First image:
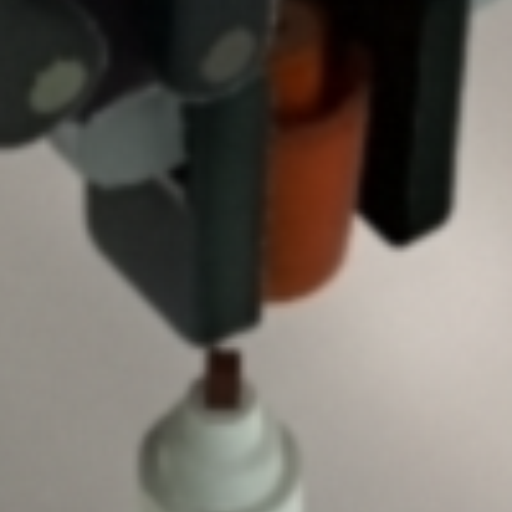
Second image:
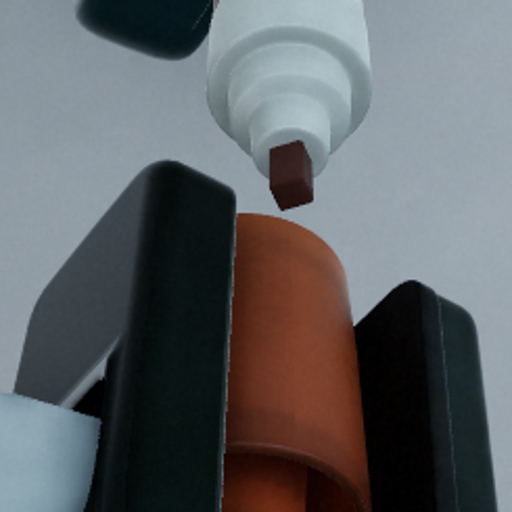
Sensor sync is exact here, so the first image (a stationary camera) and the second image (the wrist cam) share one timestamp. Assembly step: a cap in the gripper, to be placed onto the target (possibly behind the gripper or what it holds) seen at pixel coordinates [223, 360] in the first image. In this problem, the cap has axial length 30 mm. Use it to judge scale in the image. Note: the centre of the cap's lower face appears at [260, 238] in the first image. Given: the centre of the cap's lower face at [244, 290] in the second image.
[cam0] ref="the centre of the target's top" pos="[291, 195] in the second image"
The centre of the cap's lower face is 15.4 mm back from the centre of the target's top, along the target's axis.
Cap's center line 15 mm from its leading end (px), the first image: [265, 136]
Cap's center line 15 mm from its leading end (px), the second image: [240, 422]
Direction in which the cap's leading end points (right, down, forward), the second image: [-0.11, -0.57, 0.81]
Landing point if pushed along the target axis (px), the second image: [246, 179]
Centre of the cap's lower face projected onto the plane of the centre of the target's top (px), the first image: [256, 336]
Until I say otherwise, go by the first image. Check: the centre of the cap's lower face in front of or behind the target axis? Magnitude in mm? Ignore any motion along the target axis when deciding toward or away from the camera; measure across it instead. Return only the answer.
Behind, 3.4 mm
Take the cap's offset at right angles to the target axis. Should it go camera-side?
Yes.
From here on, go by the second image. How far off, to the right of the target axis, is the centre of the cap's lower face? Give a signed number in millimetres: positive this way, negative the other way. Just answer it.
-4.3
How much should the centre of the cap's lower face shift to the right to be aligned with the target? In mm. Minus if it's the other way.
4.3
